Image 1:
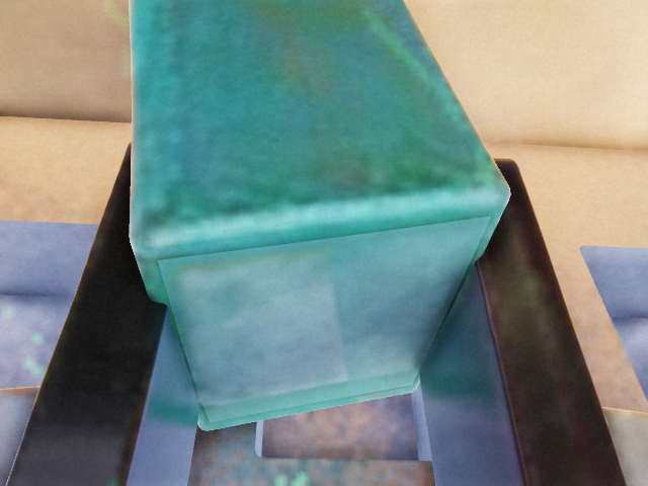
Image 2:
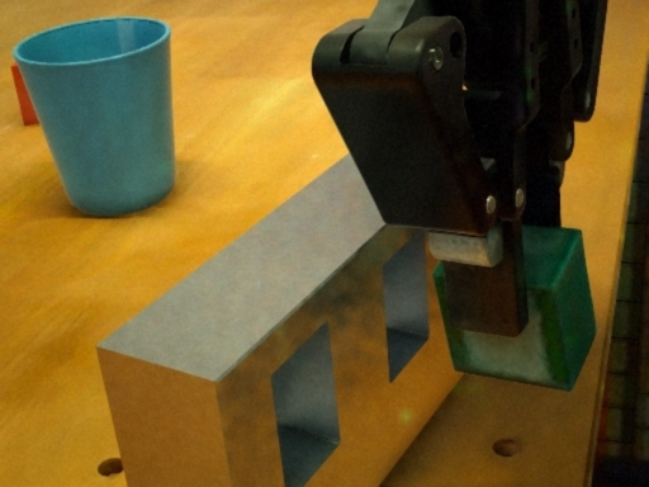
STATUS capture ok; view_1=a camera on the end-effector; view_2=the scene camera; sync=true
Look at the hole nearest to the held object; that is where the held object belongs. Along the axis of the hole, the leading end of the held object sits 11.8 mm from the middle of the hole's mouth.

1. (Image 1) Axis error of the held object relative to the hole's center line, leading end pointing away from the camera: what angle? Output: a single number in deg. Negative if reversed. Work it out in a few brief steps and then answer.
Leading end at [283, 280]
30 mm back along its center line: [283, 115]
If it were straight, that would be at [288, 102]
The difference has a component of 12.8 px towards the camera
At about 5.57 px/mm, that's 12.8 / 5.57 = 2.3 mm
Its tail end leans asin(2.3 / 30) = 4° that way, so its leading end points away from the camera
=> 4
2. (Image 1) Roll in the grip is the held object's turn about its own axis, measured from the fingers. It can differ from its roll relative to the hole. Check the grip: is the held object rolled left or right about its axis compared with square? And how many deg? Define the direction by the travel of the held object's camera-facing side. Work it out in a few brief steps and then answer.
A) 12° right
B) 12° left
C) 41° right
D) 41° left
Across its leading end, its midline runs from [187, 294] to [374, 266]
Square in the fingers, that would run from [188, 277] to [377, 283]
So it's rolled about 12° right
=> A
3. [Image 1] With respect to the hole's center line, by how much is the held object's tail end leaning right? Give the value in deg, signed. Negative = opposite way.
0
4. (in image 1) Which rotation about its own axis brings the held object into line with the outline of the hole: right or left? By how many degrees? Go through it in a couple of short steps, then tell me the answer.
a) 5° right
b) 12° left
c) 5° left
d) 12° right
Across its leading end, its midline runs from [187, 294] to [374, 266]
Matched to the hole, that would run from [188, 277] to [377, 283]
So it's rolled about 12° right
=> b
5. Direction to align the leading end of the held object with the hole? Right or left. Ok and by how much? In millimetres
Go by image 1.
11.2 mm right
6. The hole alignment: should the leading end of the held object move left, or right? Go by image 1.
Right
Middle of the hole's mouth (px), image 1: [351, 329]
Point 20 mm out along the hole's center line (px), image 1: [367, 247]
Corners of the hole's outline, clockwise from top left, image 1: [270, 231], [421, 238], [461, 462], [251, 457]
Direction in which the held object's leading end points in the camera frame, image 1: [-0.06, 0.62, 0.79]
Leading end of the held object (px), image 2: [457, 295]
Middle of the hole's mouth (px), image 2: [407, 304]
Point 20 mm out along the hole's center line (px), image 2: [466, 317]
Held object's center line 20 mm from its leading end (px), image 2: [517, 303]
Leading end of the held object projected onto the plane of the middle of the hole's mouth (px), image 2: [423, 288]
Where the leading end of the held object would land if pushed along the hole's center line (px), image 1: [282, 325]
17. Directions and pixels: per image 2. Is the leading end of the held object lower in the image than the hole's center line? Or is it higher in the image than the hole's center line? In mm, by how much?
6.1 mm higher
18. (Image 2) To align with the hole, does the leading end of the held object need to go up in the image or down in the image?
Down
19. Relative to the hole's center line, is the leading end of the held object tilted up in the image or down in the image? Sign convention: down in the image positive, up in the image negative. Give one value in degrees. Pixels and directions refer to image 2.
4
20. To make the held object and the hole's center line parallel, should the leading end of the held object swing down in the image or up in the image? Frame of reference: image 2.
Up
